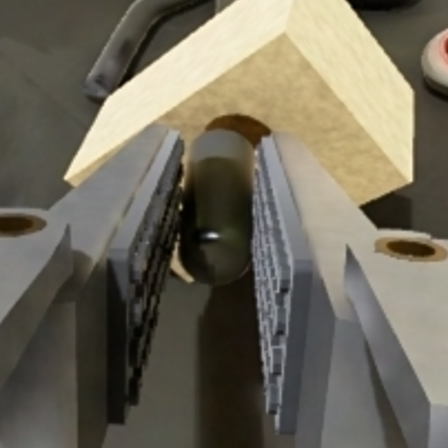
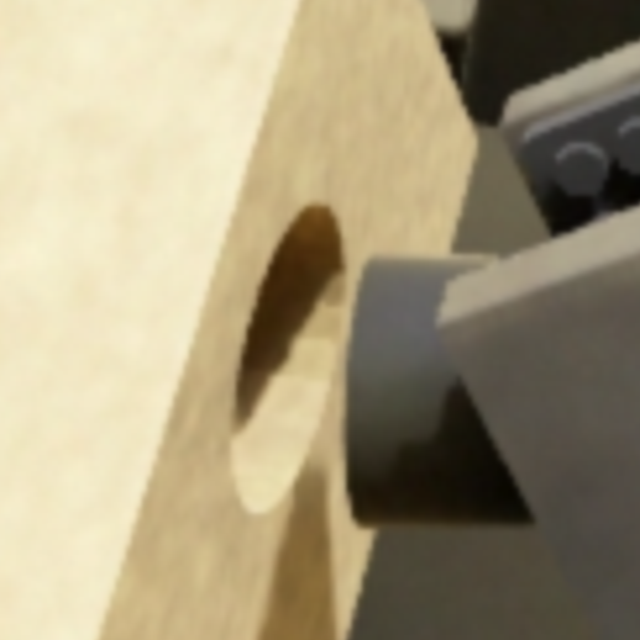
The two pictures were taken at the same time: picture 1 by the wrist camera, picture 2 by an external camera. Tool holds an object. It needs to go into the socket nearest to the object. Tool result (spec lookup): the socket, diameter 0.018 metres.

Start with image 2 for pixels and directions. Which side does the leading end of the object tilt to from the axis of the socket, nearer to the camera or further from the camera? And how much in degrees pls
5° nearer
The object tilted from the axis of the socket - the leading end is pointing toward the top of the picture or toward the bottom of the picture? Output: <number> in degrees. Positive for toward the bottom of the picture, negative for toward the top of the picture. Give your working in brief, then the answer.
Leading end at x=369, y=389
10 mm back along its center line: x=545, y=391
If it were straight, that would be at x=539, y=418
The difference has a component of 27.5 px toward the top of the picture
At about 18.06 px/mm, that's 27.5 / 18.06 = 1.5 mm
Its back end leans asin(1.5 / 10) = 9° that way, so its leading end points toward the bottom of the picture
=> 9
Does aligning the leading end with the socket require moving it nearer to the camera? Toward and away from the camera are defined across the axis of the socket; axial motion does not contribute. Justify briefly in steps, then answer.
Image 2: leading end at x=369, y=389, socket at x=291, y=356
Image 1: leading end at x=221, y=158, socket at x=239, y=146
Let g be the gap along the axis, d the offset away from image 2's camera, and s the offset downward in image 2
s ≈ 1.1 mm
In image 2 it looks 4.6 mm out along the axis: 0.96 g + 0.29 d = 4.6
In image 1 it looks -3.2 mm across the axis (right is positive): 0.93 d - 0.37 s = -3.2
Solving: g = 5.7 mm, d = -3.0 mm
=> No
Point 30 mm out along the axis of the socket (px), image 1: x=212, y=241
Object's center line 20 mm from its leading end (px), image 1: x=217, y=217
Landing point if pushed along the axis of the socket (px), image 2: x=272, y=372
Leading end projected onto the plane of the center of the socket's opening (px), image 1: x=226, y=142
